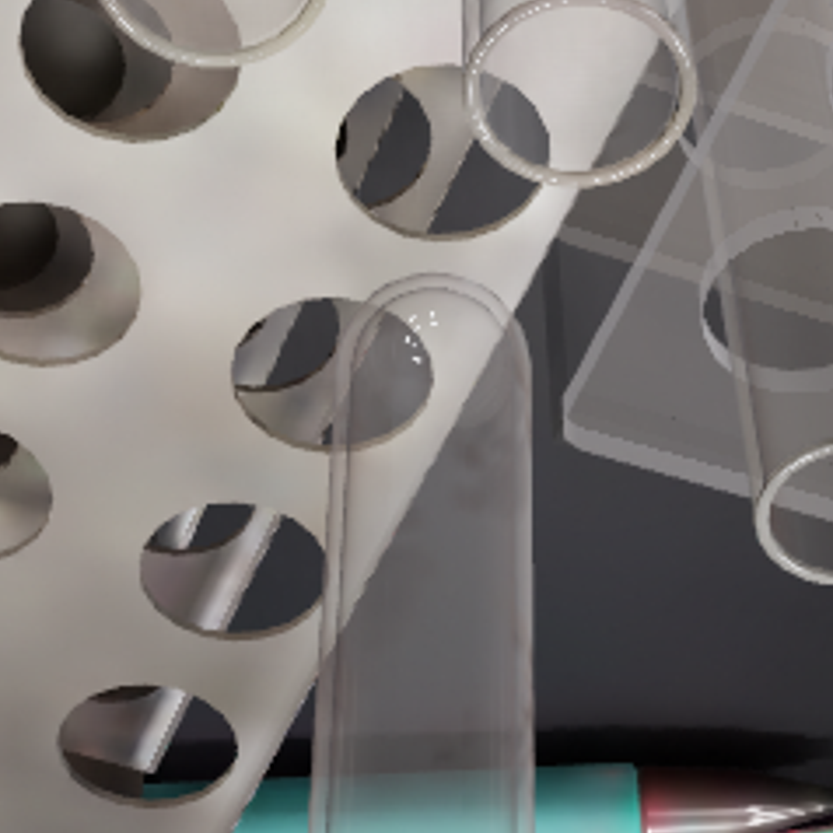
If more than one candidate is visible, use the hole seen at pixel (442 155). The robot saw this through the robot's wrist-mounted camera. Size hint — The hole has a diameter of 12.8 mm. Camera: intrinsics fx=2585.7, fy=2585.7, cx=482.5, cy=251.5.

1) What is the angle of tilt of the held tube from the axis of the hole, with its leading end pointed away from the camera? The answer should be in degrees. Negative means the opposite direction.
-10

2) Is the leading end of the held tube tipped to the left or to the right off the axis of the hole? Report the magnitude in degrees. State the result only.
1° right

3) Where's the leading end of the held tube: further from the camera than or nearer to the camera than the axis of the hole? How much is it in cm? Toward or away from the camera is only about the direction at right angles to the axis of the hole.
0.90 cm further

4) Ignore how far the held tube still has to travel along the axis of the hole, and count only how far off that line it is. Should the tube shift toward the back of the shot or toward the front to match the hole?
Toward the front

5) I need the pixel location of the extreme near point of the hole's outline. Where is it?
[441, 62]

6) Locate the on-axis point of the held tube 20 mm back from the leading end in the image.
[428, 564]

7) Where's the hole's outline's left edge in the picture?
[333, 155]

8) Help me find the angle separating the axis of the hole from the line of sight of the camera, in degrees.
35

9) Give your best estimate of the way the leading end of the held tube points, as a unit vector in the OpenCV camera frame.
[0.01, -0.73, 0.68]

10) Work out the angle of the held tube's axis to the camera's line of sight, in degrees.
48

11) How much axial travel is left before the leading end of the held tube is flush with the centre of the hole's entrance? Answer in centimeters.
0.21 cm

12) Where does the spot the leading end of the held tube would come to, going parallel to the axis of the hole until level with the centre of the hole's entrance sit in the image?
[435, 275]

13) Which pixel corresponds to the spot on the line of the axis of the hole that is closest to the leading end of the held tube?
[442, 175]
